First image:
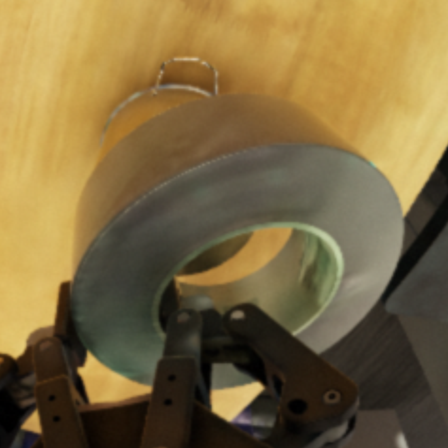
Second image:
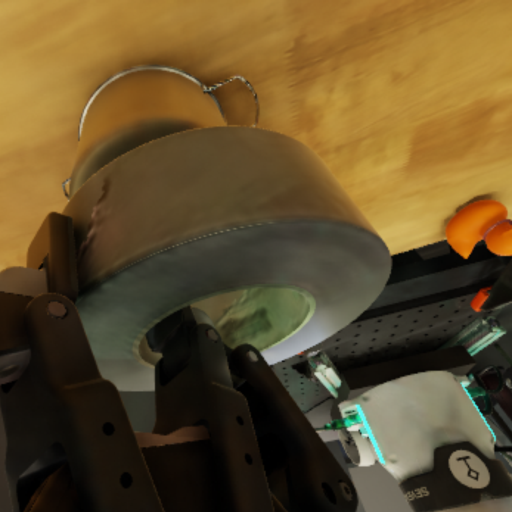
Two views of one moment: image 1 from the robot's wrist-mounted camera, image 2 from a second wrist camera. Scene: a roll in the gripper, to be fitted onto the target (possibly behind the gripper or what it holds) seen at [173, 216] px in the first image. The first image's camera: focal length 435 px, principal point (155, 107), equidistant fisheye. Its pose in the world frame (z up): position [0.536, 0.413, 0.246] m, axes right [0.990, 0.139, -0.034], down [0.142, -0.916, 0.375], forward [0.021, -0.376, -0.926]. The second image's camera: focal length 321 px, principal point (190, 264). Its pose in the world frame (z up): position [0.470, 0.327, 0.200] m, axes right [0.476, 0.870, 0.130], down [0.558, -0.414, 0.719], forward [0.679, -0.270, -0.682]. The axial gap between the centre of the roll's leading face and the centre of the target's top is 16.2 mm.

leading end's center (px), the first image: (223, 230)
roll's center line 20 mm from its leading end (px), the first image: (234, 257)
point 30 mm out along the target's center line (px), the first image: (173, 254)
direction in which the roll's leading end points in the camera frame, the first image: [-0.12, -0.38, 0.92]
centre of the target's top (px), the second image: (163, 210)
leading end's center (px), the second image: (200, 253)
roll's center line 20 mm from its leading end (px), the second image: (209, 285)
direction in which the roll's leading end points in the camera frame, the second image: [-0.22, -0.79, 0.57]
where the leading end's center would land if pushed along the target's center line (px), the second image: (195, 232)
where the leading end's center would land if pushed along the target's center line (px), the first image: (220, 211)

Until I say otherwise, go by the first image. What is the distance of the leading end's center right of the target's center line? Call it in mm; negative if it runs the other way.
24

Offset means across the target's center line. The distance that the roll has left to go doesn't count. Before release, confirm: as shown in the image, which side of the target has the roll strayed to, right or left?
Right

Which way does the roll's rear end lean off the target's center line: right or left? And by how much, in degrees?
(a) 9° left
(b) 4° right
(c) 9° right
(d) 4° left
c

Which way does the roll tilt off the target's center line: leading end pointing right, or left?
left

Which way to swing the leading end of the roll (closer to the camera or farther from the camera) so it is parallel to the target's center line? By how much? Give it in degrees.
1° farther

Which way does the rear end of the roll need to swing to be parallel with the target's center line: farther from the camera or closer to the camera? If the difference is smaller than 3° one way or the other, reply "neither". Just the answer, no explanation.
neither
